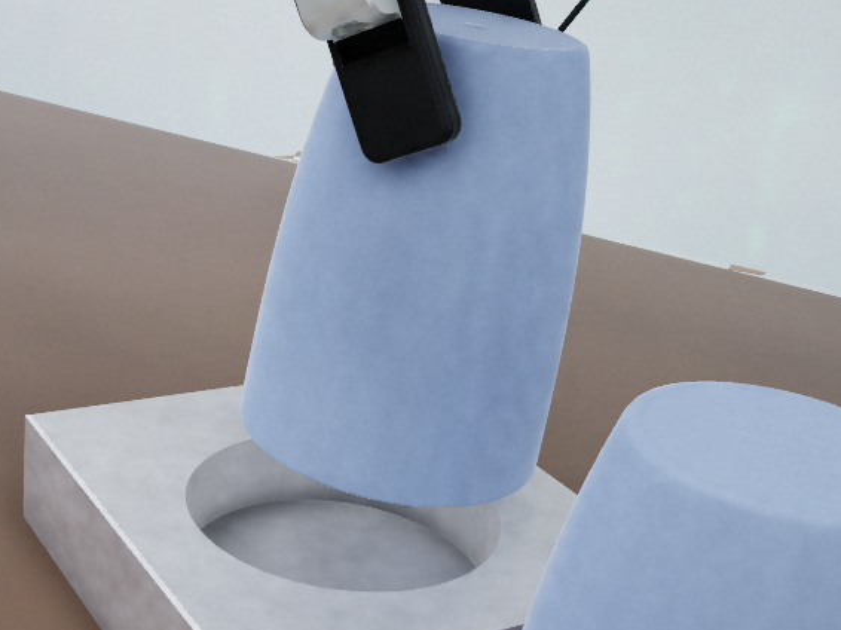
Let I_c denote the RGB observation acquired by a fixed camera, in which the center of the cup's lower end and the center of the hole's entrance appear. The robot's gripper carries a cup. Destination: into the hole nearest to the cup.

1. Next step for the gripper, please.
Tilt the cup's top 3.6 degrees left, pivoting on its leading end. Move the cup 8.7 mm left and 12.0 mm closer to the camera. Then slide it straight in.
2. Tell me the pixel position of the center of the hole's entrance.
(343, 503)
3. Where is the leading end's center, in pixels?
(387, 431)
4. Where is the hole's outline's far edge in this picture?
(354, 435)
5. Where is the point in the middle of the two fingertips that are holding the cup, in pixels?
(475, 146)
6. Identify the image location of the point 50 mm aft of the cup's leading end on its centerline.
(426, 250)
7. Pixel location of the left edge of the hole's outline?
(187, 481)
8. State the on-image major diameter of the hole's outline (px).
318 px
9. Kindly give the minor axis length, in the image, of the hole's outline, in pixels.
155 px
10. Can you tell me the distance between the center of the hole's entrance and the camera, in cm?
34.8 cm
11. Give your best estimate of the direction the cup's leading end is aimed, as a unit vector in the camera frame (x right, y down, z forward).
[-0.16, 0.89, 0.42]
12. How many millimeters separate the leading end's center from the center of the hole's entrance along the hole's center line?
16.3 mm
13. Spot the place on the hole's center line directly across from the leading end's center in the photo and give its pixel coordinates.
(350, 447)
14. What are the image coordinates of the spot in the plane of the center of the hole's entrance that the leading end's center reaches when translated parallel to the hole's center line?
(379, 486)
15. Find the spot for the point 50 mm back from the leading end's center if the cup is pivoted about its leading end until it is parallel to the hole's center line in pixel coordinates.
(413, 249)
